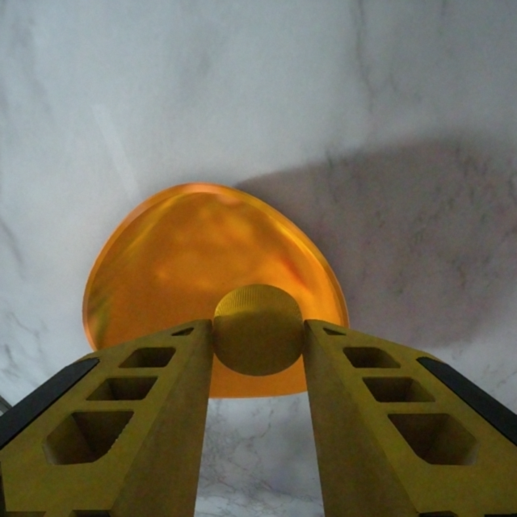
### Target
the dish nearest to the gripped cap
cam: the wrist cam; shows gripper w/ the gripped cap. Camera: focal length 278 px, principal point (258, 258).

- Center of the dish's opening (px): (221, 328)
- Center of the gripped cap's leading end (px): (258, 320)
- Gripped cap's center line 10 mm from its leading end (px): (258, 341)
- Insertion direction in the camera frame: [0.00, -0.51, 0.86]
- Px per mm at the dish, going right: 2.5
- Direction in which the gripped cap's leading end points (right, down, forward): [-0.01, -0.46, 0.89]
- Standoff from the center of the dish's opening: 9.3 mm
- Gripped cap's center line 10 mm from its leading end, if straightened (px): (258, 342)
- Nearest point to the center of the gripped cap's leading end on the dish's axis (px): (218, 346)
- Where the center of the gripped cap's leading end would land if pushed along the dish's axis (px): (258, 302)
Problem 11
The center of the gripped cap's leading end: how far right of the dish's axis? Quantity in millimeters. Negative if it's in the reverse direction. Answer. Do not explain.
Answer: +13.2
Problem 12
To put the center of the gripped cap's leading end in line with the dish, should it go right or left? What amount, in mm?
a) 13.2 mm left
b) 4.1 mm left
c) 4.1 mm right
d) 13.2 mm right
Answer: a
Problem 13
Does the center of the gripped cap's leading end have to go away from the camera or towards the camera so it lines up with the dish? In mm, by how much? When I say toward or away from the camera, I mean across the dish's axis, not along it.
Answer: Away, 14.4 mm
